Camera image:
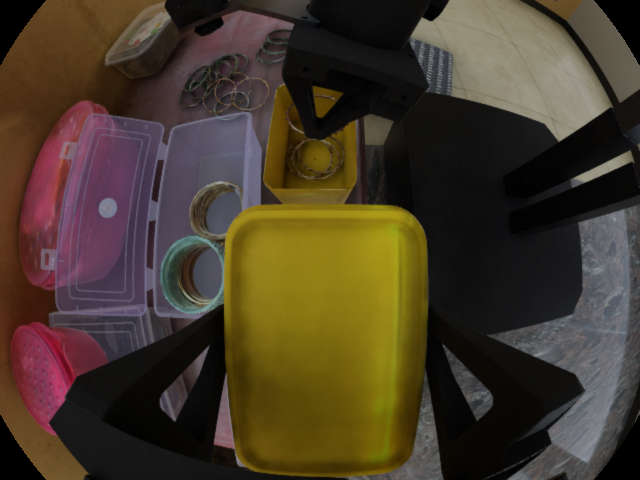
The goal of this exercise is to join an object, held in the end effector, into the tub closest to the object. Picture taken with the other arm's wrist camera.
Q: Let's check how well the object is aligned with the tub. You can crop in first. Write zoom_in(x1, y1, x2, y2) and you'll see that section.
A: zoom_in(220, 70, 410, 260)
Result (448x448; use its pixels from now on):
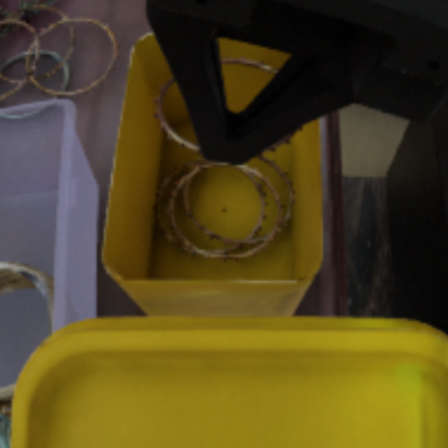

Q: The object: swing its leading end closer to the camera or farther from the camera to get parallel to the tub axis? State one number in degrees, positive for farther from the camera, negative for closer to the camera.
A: 10

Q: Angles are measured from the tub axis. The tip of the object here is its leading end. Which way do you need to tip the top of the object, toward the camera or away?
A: toward

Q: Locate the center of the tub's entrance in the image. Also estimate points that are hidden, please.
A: (217, 139)

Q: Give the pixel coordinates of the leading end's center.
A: (230, 106)

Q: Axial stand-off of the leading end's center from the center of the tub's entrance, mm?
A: 21 mm

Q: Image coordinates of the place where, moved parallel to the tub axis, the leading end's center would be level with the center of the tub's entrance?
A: (231, 135)
